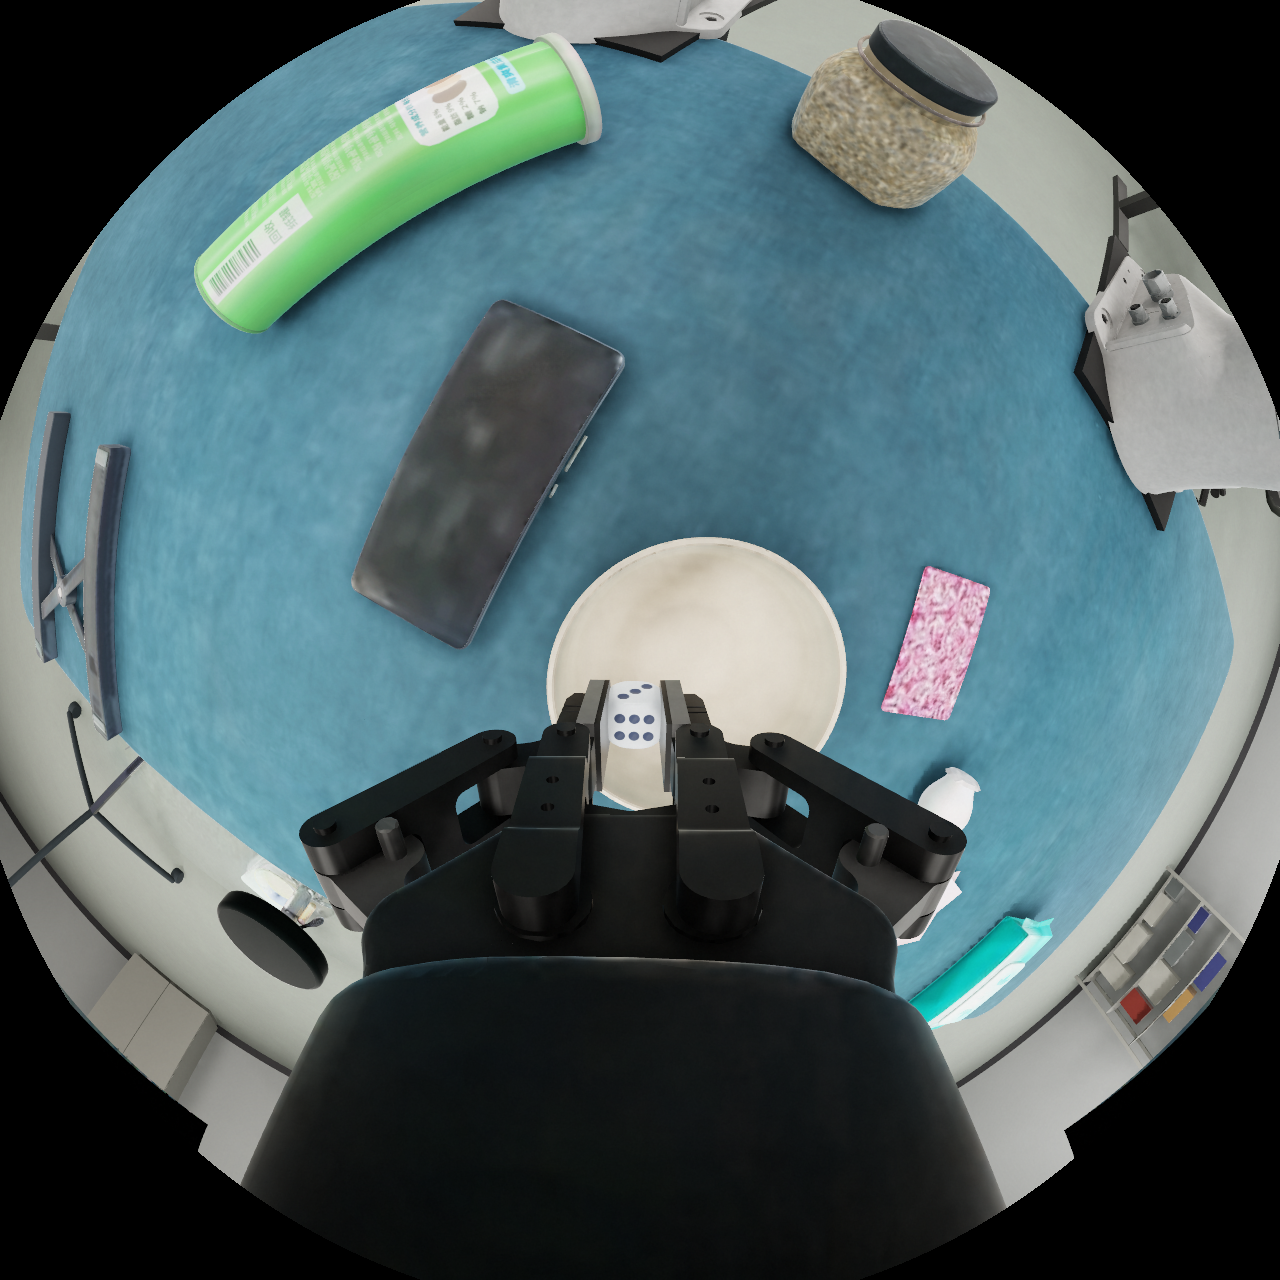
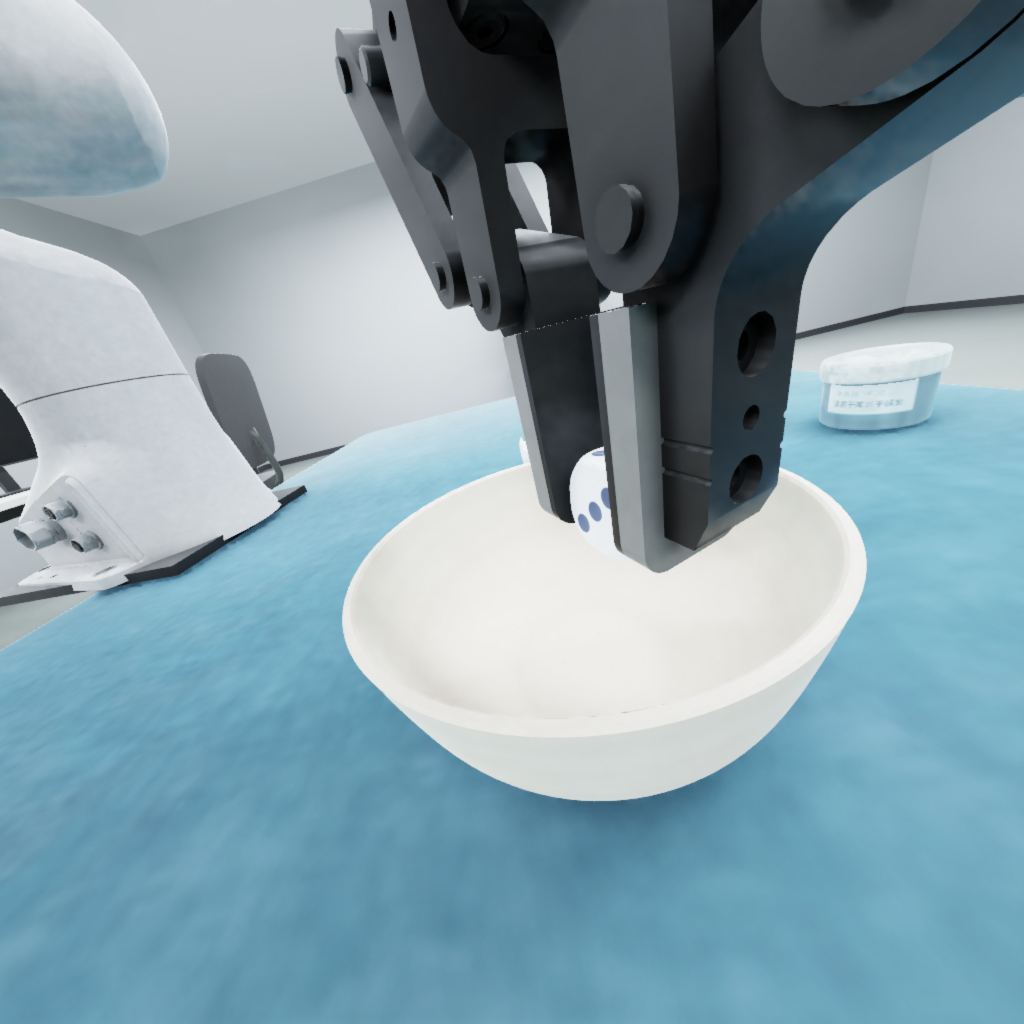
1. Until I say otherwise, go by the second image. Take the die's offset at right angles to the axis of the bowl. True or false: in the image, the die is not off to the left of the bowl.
True
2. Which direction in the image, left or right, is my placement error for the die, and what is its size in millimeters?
Right, 15 mm
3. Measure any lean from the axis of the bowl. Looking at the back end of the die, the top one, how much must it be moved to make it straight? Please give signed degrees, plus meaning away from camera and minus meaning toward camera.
-2°
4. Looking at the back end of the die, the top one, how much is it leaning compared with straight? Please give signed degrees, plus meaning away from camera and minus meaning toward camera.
+2°
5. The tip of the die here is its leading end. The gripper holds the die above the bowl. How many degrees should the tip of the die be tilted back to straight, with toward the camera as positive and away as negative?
-2°
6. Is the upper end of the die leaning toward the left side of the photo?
No
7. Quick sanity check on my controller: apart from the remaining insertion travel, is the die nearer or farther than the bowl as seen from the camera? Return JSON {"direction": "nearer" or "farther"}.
{"direction": "nearer"}
